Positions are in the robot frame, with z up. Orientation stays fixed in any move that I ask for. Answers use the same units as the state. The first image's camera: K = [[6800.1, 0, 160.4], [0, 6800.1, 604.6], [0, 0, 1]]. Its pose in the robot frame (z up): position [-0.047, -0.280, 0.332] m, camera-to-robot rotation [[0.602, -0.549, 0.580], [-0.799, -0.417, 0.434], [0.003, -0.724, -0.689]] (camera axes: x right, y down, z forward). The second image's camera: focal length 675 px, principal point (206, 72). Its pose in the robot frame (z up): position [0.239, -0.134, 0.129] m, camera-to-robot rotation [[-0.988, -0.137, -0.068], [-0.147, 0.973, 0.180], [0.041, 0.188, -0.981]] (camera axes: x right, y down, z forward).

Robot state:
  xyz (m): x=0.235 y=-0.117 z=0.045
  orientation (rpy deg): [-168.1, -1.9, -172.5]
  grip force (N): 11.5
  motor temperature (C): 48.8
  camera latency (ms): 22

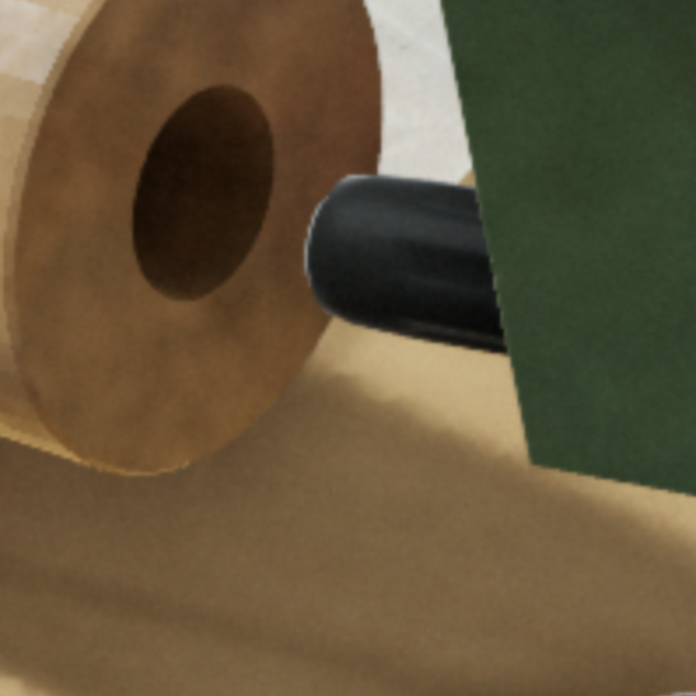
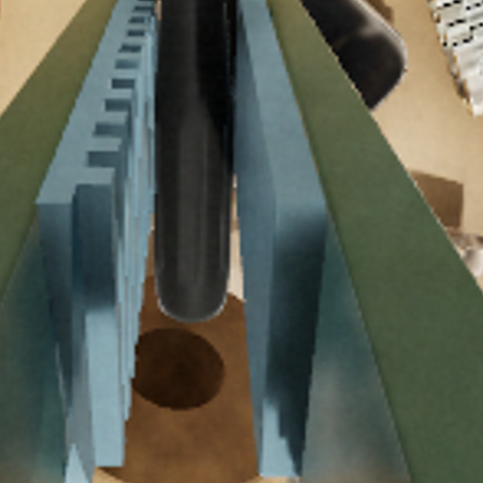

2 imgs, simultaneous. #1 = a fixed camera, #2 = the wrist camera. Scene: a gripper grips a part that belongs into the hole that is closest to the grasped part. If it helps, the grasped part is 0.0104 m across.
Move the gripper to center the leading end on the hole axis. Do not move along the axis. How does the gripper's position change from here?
x=0.001 y=0.000 z=0.000
